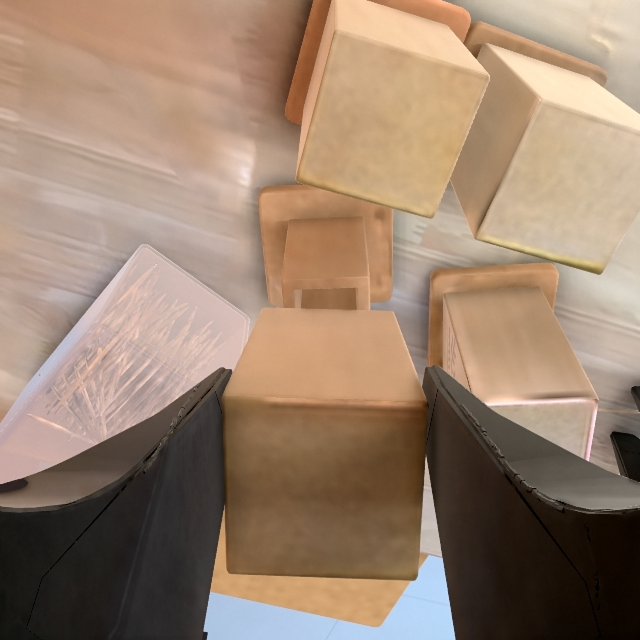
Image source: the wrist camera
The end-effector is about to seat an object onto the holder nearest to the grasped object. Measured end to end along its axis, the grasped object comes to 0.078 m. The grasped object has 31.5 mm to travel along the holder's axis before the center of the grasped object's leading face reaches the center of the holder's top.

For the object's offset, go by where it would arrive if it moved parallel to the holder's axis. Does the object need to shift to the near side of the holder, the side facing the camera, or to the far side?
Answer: near

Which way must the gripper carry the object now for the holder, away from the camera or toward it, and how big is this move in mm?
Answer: Toward the camera, 1.9 mm.

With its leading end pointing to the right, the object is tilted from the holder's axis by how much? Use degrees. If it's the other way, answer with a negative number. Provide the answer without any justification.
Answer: 0

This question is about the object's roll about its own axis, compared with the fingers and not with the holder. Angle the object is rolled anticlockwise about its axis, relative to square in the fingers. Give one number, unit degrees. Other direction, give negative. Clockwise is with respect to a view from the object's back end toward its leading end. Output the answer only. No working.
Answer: -2

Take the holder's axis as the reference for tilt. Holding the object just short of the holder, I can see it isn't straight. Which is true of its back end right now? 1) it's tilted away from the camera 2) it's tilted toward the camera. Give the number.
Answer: 2

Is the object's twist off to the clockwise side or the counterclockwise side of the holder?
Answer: clockwise

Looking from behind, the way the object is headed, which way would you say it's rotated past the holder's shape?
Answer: Clockwise.
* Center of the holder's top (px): (327, 315)
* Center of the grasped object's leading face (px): (326, 372)
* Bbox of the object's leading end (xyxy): [261, 307, 395, 434]
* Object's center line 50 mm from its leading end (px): (325, 437)
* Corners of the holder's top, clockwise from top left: (279, 279), (370, 276), (371, 348), (286, 351)
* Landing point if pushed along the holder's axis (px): (327, 319)
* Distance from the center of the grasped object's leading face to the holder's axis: 1.9 mm
